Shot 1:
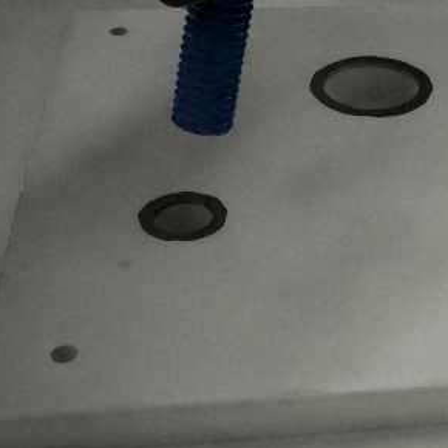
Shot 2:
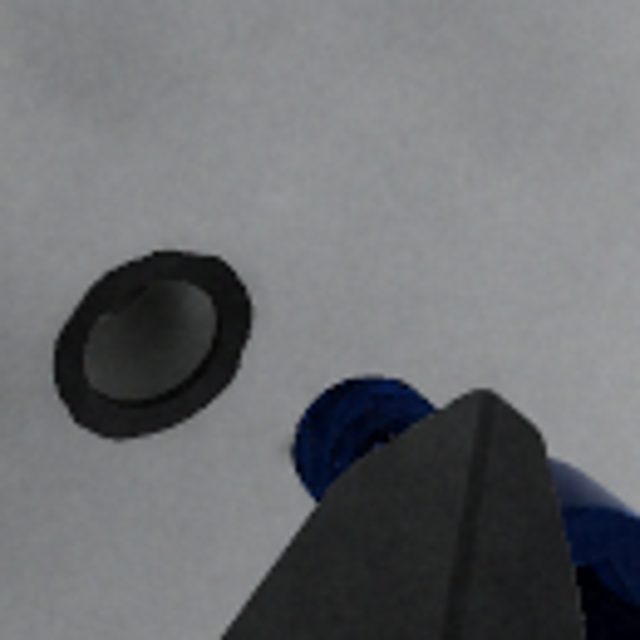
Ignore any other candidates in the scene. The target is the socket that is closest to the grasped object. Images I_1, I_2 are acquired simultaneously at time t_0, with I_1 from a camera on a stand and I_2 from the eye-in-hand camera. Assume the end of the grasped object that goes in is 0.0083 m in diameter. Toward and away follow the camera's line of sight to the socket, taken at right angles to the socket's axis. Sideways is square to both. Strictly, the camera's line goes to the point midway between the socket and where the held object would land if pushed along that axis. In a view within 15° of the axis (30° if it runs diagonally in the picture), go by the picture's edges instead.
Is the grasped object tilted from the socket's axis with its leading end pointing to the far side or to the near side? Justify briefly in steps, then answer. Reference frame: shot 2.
Leading end at (361, 442)
10 mm back along its center line: (431, 503)
If it were straight, that would be at (441, 541)
The difference has a component of 31.9 px to the near side
At about 13.57 px/mm, that's 31.9 / 13.57 = 2.4 mm
Its rear end leans asin(2.4 / 10) = 14° that way, so its leading end points to the far side
Final answer: Far side
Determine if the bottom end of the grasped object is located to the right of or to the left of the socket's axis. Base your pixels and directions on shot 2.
Right
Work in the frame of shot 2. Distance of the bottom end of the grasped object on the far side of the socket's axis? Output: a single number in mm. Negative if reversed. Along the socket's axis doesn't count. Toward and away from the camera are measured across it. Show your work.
Shot 2: leading end at (361, 442), socket at (153, 345)
Shot 1: leading end at (201, 124), socket at (183, 215)
Let g be the gap along the axis, d the offset away from shot 2's camera, and s the offset to the right in shot 2
s ≈ 6.1 mm
In shot 2 it looks 11.2 mm out along the axis: 0.63 g + 0.77 d - 0.02 s = 11.2
In shot 1 it looks 12.2 mm out along the axis: 0.82 g - 0.35 d - 0.46 s = 12.2
Solving: g = 18.2 mm, d = -0.2 mm
Final answer: -0.2
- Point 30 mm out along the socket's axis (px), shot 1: (161, 31)
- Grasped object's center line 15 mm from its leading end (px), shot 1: (218, 20)
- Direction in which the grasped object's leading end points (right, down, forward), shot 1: [-0.26, 0.83, 0.49]
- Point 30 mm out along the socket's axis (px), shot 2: (366, 633)
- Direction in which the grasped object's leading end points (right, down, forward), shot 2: [-0.37, -0.24, 0.90]
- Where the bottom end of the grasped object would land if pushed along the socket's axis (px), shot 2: (232, 280)
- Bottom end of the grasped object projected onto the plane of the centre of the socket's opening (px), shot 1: (212, 231)
